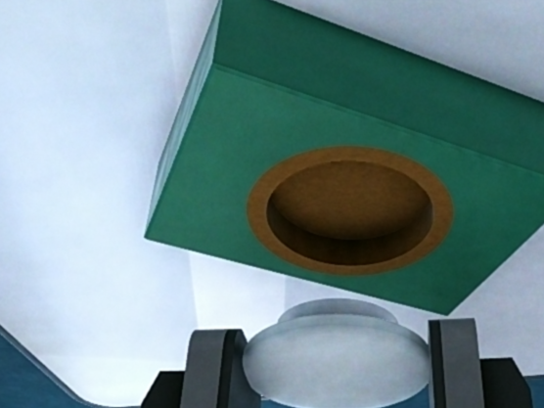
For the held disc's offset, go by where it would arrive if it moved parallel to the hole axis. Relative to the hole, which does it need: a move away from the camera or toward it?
away

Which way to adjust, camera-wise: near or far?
Far.

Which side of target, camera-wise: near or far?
Near.

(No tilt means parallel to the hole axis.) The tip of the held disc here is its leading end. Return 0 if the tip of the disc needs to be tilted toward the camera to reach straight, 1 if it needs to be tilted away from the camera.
1

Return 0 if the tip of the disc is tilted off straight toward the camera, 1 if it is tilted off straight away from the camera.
0

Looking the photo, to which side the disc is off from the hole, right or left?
Left

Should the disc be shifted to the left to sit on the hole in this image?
No
